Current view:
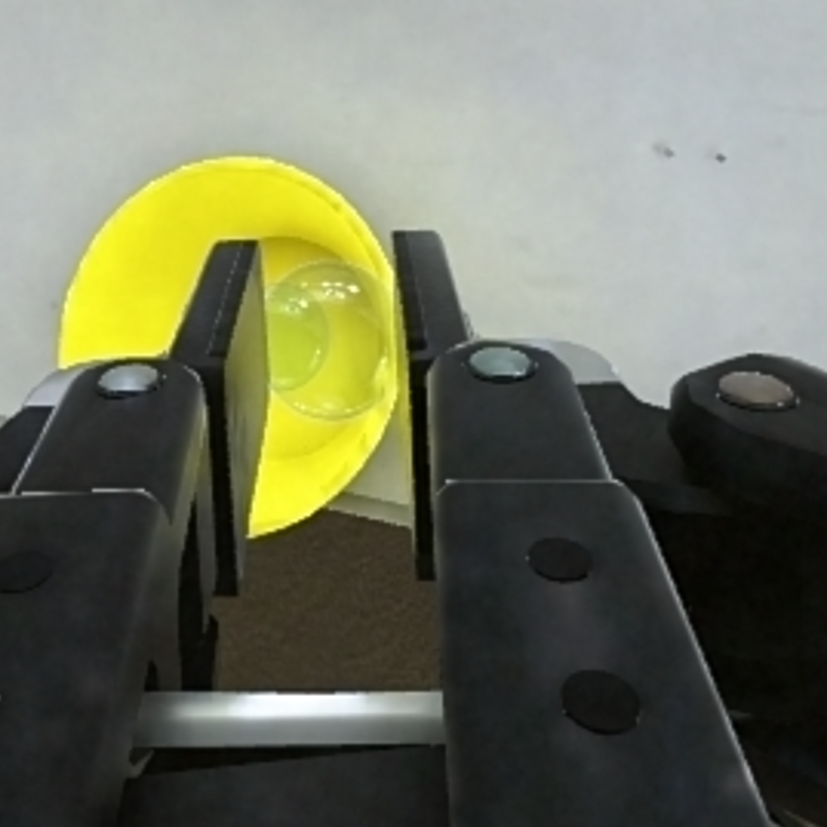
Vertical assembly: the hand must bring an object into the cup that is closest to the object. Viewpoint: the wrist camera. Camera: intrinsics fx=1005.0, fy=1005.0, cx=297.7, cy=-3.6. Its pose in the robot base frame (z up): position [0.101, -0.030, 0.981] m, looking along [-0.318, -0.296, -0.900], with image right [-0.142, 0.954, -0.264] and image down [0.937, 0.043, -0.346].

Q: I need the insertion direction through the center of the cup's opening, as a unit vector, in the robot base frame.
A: [0.00, 0.00, -1.00]
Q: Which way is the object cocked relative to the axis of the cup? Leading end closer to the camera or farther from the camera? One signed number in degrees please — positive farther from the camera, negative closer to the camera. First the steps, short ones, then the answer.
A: Leading end at (331, 337)
10 mm back along its center line: (329, 352)
If it were straight, that would be at (311, 333)
The difference has a component of 18.7 px closer to the camera
At about 8.22 px/mm, that's 18.7 / 8.22 = 2.3 mm
Its back end leans asin(2.3 / 10) = 13° that way, so its leading end points farther from the camera
Final answer: 13
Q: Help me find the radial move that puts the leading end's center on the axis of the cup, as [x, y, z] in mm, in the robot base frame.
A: [2.2, -25.5, 0.0]
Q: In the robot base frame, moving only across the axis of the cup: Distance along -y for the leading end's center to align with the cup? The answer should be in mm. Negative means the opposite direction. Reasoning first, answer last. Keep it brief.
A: Move down in the image ≈ 2.0 mm, along [1.00, 0.01, 0.00]
Move farther from the camera ≈ 25.6 mm, along [0.01, -1.00, 0.00]
y: 2.0 × 0.01 + 25.6 × -1.0 = -25.6 mm
Final answer: 25.6
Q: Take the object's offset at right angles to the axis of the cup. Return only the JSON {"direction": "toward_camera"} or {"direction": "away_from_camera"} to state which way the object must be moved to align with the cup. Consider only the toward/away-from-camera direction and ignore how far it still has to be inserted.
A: {"direction": "away_from_camera"}
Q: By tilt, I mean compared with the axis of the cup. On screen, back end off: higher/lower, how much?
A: Lower, 10°
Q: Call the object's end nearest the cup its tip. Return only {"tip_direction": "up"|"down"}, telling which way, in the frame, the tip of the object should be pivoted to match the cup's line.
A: {"tip_direction": "down"}
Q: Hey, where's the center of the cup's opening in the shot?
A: (221, 336)
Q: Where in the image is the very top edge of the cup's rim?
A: (247, 168)
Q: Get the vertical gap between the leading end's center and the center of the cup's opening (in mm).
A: 30.6
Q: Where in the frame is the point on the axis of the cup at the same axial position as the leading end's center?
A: (146, 327)
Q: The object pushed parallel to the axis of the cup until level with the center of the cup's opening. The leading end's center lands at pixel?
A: (377, 345)
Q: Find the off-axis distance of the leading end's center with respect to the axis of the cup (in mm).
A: 25.6
